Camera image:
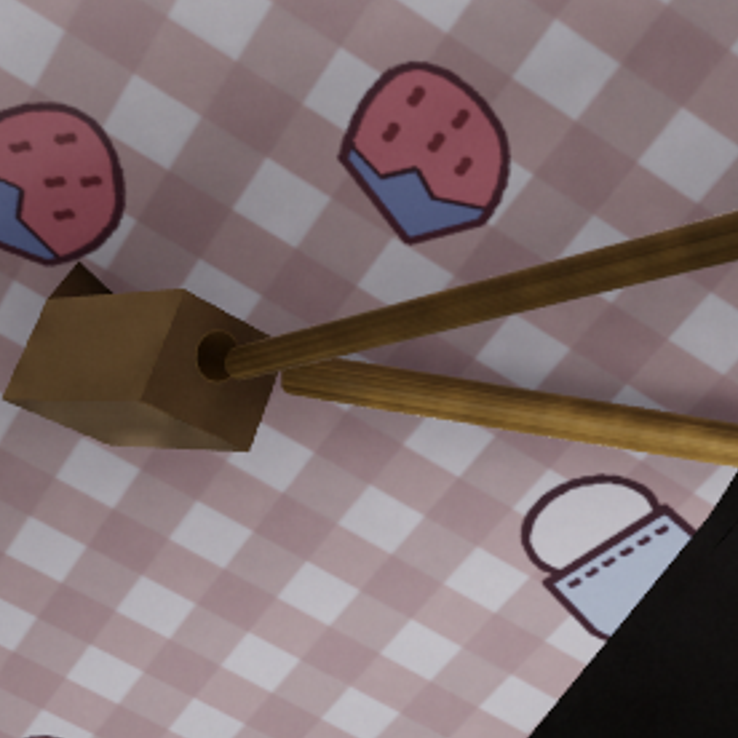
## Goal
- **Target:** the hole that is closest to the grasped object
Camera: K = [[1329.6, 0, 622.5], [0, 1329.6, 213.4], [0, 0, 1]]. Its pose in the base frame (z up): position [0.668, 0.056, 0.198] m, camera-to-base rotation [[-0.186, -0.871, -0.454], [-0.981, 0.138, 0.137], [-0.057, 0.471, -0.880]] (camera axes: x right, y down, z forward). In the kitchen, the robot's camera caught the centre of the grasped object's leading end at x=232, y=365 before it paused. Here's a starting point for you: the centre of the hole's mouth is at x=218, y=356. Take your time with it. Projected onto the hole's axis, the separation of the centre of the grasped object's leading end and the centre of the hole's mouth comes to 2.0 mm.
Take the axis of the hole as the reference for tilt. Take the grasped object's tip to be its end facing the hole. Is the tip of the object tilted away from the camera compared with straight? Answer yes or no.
no

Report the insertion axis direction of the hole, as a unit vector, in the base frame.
[-0.20, 0.87, -0.45]

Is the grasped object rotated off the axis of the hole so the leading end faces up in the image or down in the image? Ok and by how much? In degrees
11 degrees down

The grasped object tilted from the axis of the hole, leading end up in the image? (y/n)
no

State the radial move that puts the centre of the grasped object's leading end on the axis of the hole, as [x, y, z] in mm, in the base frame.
[1.8, 0.5, 0.1]

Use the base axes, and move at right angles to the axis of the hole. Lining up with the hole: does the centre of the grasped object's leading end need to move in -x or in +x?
+x

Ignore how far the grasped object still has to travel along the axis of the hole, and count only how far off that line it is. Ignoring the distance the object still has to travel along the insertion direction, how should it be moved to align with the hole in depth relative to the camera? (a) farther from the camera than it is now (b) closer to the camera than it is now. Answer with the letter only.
b

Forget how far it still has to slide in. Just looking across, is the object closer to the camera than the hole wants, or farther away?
farther away
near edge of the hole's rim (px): x=196, y=356
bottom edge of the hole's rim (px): x=217, y=381
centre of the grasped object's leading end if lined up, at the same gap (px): x=225, y=356
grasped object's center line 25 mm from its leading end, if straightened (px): x=340, y=363
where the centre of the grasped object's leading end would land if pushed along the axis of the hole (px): x=224, y=365
